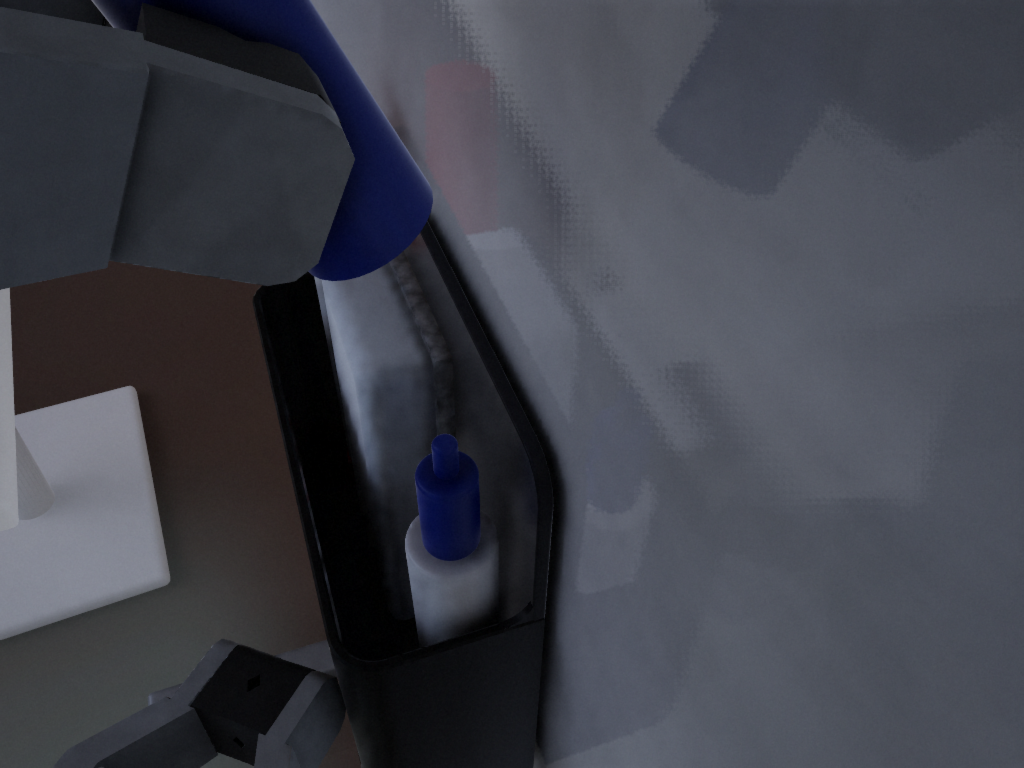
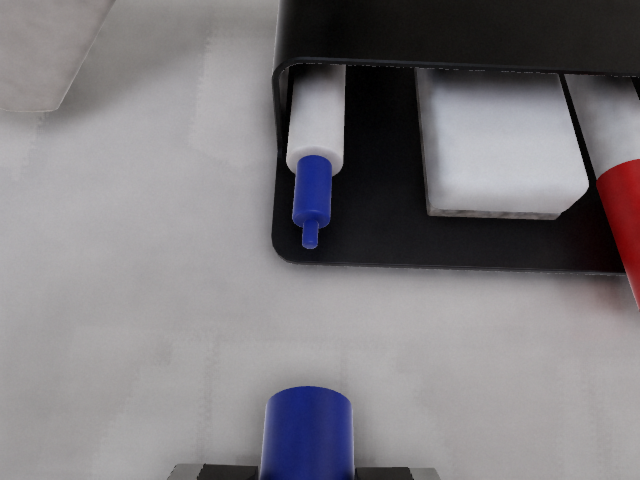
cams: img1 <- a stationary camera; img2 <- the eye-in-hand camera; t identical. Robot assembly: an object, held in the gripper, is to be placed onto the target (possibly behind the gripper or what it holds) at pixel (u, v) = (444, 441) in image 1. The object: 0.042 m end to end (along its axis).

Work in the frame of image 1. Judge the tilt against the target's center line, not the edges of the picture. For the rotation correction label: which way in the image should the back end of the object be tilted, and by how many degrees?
Right, 24°
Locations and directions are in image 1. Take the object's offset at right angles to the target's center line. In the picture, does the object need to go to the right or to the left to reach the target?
It needs to go to the right.
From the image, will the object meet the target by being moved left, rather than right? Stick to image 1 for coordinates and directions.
No
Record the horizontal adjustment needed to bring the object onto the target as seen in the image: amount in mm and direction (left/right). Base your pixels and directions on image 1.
8 mm right
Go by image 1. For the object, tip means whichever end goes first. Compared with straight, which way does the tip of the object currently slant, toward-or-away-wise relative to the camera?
Away from the camera
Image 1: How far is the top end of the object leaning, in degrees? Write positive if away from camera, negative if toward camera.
-5°
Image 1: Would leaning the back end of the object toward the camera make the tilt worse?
Yes
